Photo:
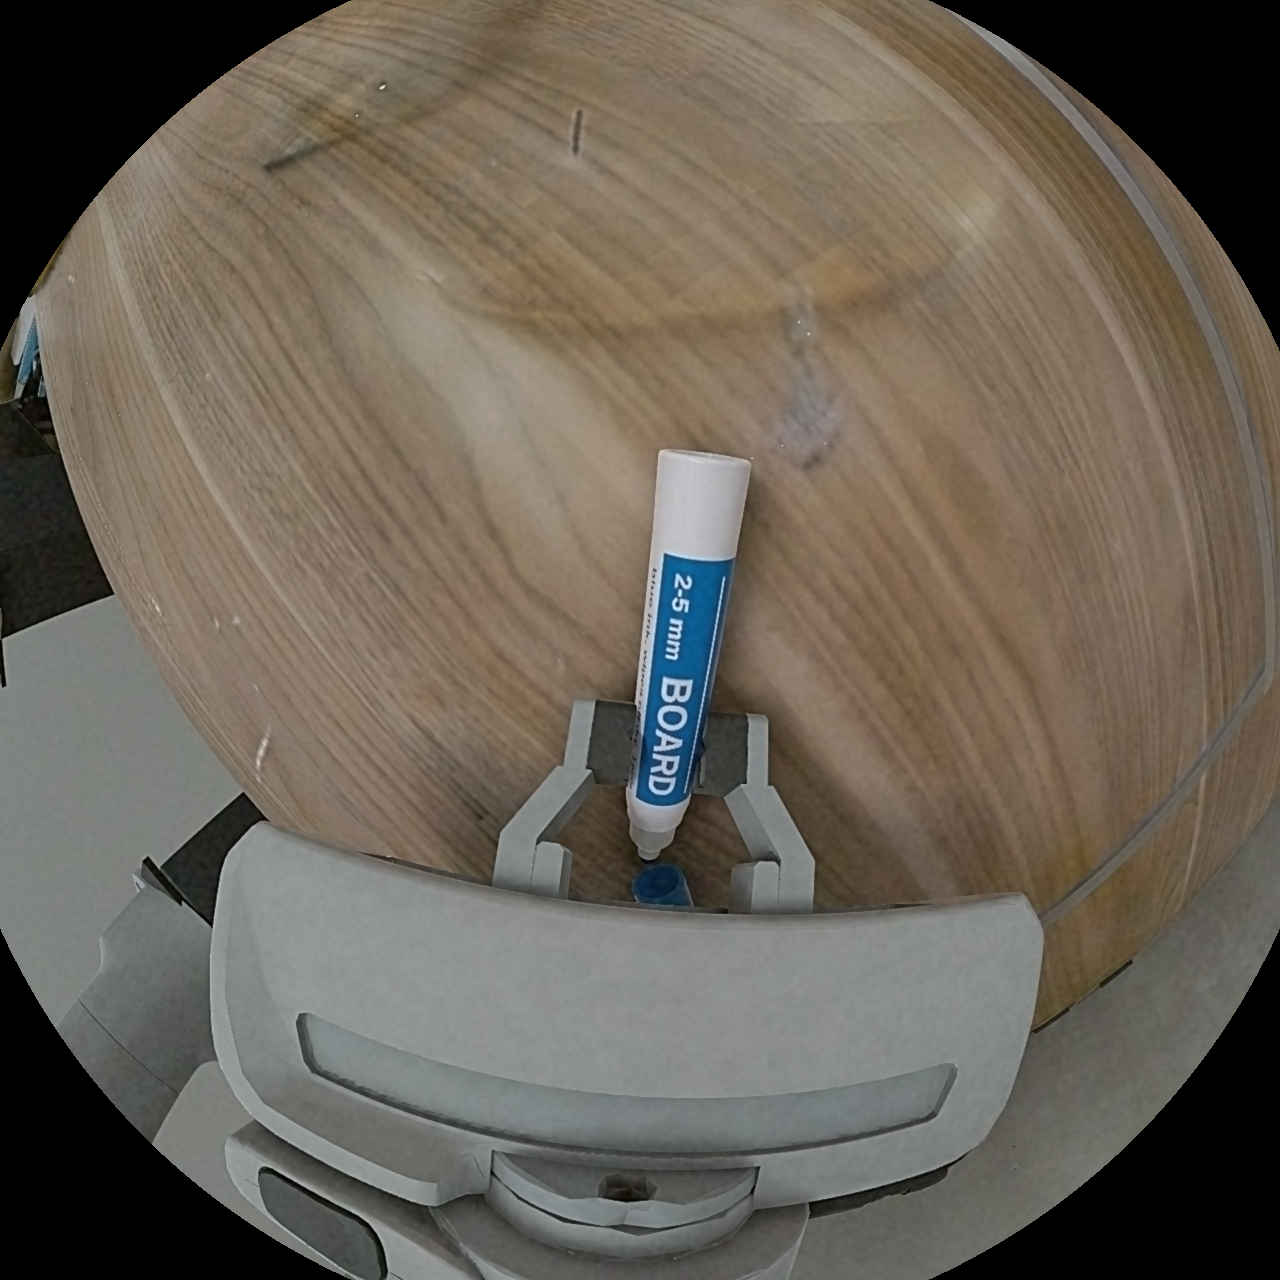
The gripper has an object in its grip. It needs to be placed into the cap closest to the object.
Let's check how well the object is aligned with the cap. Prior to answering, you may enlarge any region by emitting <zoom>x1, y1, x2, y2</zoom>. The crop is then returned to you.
<zoom>540, 790, 720, 970</zoom>
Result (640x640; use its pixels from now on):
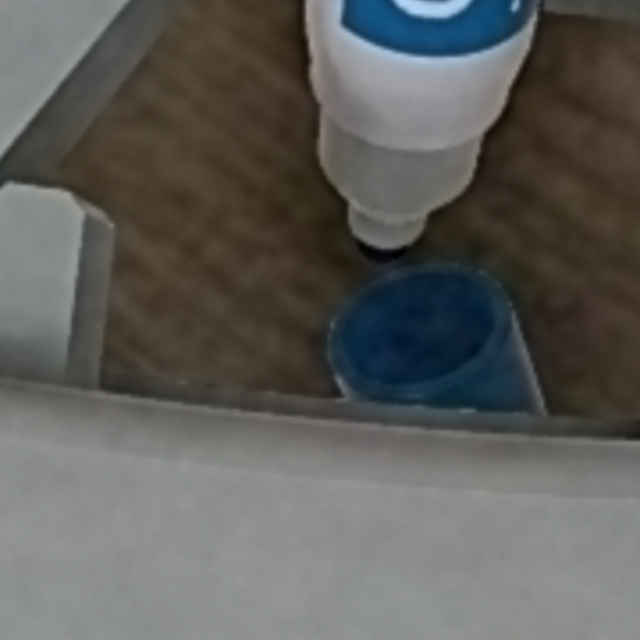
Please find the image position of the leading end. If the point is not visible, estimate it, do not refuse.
(378, 263)
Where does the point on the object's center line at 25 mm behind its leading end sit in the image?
(410, 71)
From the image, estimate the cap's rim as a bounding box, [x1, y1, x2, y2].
[342, 272, 494, 384]
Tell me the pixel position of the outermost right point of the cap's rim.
(492, 300)
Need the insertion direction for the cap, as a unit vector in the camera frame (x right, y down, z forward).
[0.26, 0.92, 0.28]
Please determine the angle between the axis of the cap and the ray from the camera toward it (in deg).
46°
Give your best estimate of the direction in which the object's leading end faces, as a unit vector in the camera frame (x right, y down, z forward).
[-0.09, 0.90, 0.43]
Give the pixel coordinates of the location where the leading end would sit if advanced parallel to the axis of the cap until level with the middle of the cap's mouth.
(408, 341)
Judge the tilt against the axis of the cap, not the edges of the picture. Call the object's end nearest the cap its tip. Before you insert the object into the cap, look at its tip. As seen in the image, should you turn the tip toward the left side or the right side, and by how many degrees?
The right side, 18 degrees
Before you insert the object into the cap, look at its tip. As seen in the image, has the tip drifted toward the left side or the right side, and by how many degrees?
The left side, 18 degrees
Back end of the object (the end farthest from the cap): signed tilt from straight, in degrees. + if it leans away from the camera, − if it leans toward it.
-14°
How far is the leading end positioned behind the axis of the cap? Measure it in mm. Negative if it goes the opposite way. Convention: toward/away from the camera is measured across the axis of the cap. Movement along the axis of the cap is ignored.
-1.4
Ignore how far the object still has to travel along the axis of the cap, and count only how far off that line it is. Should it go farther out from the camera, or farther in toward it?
Farther out from the camera, 1.4 mm.
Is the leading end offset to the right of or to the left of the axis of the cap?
Left
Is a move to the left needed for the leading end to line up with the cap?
No
